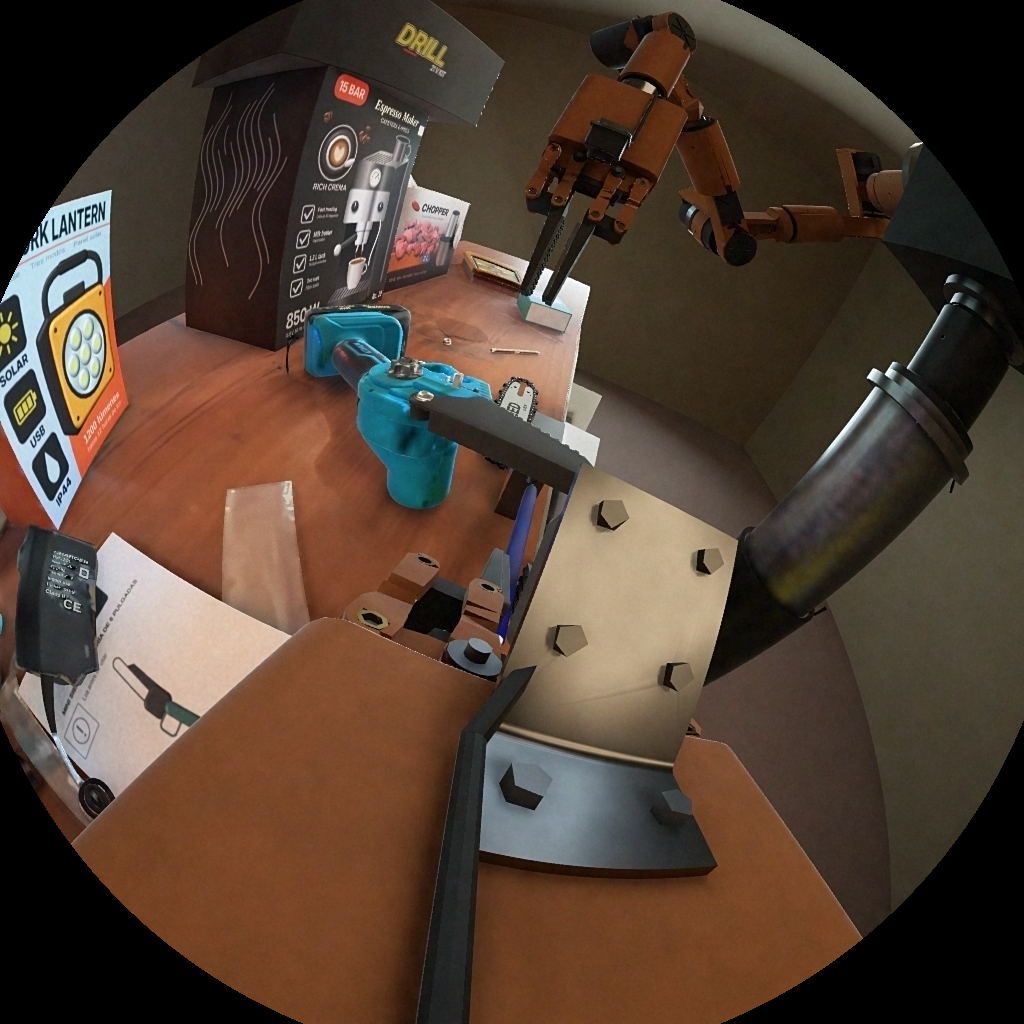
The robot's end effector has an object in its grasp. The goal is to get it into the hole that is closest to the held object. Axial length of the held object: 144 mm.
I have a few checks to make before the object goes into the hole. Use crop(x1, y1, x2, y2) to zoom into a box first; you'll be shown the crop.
crop(490, 430, 590, 530)
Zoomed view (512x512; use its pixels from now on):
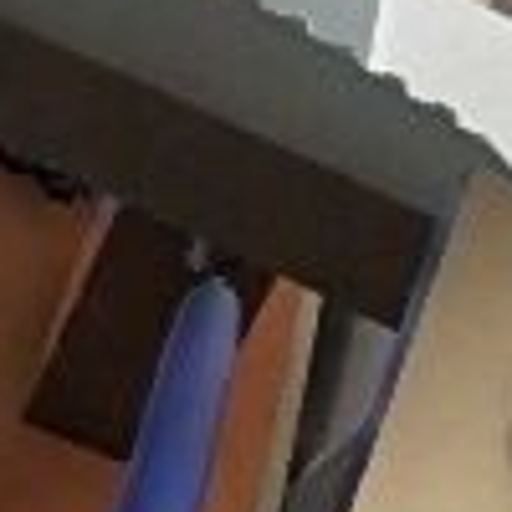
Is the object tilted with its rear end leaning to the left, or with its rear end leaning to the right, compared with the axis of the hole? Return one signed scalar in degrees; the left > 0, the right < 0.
-1
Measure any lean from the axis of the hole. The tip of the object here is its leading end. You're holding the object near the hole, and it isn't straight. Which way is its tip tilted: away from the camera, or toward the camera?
away
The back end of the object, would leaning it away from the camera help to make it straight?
Yes
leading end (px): [217, 280]
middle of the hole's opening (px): [214, 244]
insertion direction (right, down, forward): [0.20, -0.65, 0.73]
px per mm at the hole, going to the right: 7.2
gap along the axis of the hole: 7.6 mm
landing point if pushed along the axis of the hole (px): [226, 247]
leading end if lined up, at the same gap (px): [205, 277]
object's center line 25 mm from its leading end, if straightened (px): [187, 398]
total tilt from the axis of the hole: 12 degrees
